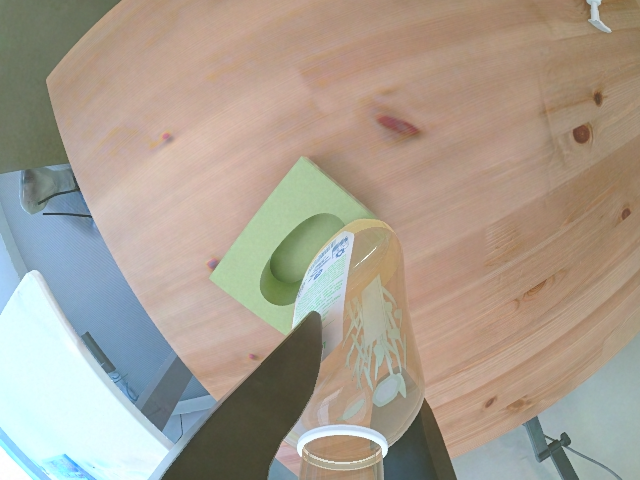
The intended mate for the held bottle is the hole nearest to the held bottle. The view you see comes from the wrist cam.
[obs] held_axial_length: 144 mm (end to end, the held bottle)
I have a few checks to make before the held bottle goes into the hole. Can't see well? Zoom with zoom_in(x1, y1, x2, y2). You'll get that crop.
zoom_in(120, 110, 490, 480)
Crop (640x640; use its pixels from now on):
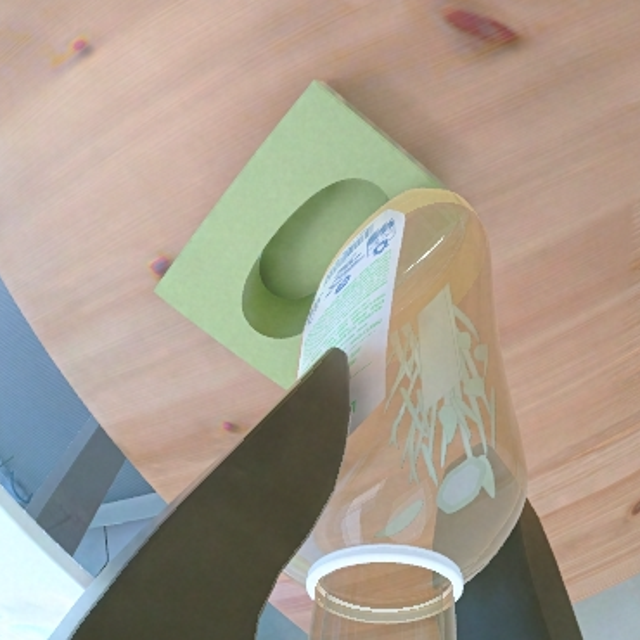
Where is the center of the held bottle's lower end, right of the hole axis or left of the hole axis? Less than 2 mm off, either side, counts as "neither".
right
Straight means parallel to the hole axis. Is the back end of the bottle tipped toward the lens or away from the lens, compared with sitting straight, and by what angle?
Away from the lens, 4°
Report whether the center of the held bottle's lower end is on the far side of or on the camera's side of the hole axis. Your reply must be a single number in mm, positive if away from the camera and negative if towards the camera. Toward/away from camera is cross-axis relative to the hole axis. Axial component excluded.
-3.4
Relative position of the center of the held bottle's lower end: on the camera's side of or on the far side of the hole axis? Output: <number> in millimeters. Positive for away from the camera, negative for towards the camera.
-3.4
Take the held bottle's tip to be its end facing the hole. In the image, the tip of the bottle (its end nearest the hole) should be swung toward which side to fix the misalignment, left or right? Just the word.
left
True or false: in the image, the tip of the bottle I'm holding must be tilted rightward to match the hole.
False
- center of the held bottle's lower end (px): (390, 262)
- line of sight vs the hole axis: 21 degrees
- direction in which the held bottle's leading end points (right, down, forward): [0.07, -0.34, 0.94]
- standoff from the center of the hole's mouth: 5.4 mm
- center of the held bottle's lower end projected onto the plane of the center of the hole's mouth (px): (389, 257)
